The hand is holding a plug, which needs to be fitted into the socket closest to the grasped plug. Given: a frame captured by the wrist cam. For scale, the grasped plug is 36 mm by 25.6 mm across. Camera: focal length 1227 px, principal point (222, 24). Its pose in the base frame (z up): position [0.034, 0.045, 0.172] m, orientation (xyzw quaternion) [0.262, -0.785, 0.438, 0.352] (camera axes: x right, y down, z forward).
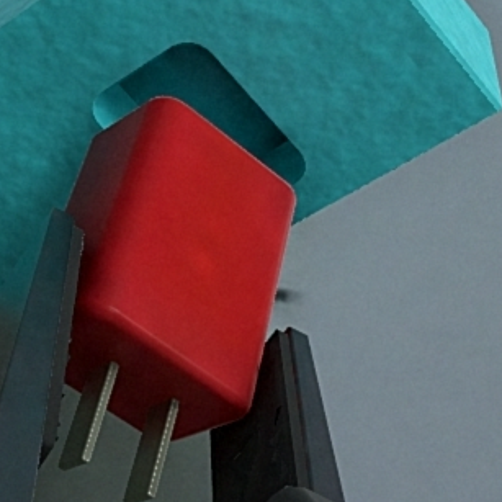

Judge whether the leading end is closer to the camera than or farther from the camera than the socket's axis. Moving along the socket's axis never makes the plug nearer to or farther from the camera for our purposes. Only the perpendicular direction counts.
Farther
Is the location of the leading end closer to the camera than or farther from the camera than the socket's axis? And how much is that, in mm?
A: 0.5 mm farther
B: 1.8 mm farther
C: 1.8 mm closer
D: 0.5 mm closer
B
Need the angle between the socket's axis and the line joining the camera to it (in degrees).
35.8
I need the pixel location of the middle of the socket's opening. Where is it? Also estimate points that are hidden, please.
(199, 138)
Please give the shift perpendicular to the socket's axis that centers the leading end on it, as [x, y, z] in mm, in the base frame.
[1.3, 0.0, 1.3]
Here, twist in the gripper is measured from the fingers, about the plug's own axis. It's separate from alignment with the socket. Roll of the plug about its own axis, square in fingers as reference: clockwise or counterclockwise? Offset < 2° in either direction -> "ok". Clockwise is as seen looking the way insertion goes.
Clockwise
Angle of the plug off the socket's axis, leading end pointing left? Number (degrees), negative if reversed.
-5.3
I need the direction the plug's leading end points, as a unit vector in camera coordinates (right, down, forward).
[0.21, -0.68, 0.70]
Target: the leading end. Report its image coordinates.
(195, 165)
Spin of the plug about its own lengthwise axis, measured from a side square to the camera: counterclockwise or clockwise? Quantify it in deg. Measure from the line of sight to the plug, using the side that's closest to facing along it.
30.8° clockwise
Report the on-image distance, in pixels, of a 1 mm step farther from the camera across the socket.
4.2
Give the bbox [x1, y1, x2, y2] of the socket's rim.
[80, 32, 317, 234]
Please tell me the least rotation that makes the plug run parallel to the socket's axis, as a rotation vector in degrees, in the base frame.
[14, 0, -6]
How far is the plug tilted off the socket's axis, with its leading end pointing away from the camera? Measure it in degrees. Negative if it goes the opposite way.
-14.8
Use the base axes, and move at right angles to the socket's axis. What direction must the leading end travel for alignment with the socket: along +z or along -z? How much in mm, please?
1.3 mm +z
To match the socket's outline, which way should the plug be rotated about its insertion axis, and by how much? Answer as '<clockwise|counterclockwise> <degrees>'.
clockwise 7.2
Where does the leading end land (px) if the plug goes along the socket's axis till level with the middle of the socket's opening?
(198, 145)
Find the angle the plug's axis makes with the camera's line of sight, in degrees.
52.1
